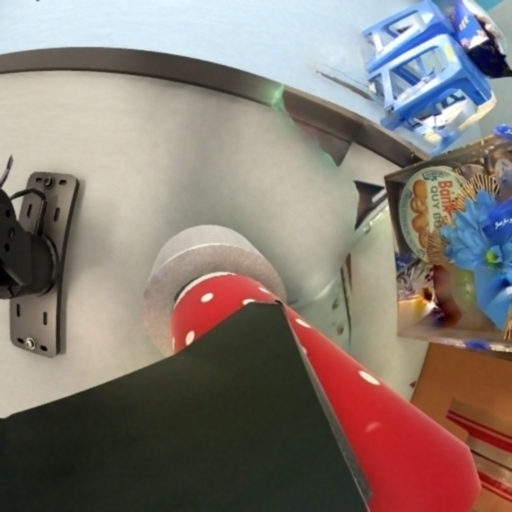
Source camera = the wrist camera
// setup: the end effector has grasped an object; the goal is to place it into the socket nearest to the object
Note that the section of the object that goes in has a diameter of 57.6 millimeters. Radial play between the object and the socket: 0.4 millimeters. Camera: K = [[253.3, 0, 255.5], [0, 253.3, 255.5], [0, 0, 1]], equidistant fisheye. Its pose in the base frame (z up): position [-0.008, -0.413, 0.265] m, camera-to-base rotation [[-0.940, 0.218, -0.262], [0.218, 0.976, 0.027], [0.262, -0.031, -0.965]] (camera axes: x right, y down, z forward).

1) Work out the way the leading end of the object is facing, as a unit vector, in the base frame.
[0.07, -0.28, -0.96]
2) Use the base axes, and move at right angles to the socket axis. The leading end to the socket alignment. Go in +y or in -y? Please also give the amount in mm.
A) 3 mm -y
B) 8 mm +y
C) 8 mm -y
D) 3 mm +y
B
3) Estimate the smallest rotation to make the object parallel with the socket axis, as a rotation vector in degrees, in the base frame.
[-2, 7, -2]
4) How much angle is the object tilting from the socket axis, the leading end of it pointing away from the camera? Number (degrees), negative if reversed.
2
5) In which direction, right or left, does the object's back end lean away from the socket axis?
Right
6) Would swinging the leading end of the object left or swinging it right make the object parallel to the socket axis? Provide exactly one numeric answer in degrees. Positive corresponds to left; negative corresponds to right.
-8
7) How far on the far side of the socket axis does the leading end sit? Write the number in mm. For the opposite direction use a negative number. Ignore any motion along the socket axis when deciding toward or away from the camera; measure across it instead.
-9
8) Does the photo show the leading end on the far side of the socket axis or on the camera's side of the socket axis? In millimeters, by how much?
9 mm to the camera's side
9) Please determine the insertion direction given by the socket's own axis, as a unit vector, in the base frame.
[-0.06, -0.32, -0.95]
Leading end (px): (219, 316)
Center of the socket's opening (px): (216, 316)
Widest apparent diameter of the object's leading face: 91 px
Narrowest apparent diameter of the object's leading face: 79 px
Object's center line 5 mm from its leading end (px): (221, 320)
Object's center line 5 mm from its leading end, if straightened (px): (220, 320)
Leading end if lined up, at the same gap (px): (219, 328)
